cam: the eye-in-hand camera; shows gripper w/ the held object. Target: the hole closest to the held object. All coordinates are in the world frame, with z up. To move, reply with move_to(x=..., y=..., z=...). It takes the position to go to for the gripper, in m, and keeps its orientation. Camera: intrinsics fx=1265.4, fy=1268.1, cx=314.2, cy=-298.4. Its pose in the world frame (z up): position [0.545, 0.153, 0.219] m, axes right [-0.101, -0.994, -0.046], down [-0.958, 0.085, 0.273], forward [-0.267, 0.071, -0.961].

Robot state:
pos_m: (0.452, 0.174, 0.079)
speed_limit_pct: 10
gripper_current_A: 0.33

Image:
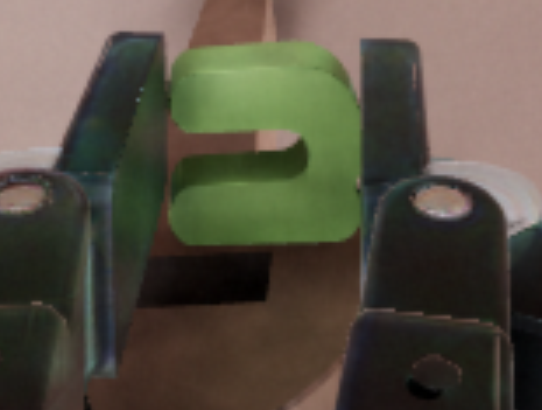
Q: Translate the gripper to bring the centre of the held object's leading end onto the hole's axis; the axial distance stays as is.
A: move_to(x=0.452, y=0.187, z=0.080)
